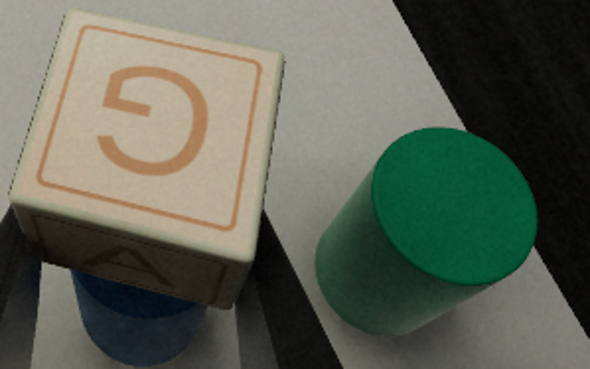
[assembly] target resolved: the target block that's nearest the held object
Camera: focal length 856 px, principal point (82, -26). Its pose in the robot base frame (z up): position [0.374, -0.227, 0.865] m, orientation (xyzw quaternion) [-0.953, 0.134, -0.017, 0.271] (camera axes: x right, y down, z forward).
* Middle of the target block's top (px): (146, 228)
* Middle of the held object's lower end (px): (149, 194)
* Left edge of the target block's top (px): (63, 219)
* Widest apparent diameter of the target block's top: 172 px
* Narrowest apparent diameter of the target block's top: 165 px
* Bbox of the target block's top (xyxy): [63, 148, 231, 318]
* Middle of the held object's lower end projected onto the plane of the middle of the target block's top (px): (146, 227)
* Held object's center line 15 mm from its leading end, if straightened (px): (152, 161)

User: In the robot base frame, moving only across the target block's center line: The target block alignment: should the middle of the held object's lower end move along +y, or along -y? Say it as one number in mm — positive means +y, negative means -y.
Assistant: -0.3

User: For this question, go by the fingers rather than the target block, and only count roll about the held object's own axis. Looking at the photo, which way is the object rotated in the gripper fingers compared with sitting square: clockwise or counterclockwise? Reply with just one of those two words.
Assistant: clockwise

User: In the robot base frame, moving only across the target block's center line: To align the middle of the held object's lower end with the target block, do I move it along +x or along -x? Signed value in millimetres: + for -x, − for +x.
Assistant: 0.0

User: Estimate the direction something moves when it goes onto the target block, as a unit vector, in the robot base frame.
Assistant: [0.00, 0.00, -1.00]

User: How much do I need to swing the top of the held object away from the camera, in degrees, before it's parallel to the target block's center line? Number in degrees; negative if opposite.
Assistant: 0

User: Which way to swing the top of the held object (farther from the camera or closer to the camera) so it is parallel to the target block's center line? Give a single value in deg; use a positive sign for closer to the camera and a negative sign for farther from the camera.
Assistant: 0
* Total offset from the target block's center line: 0.3 mm
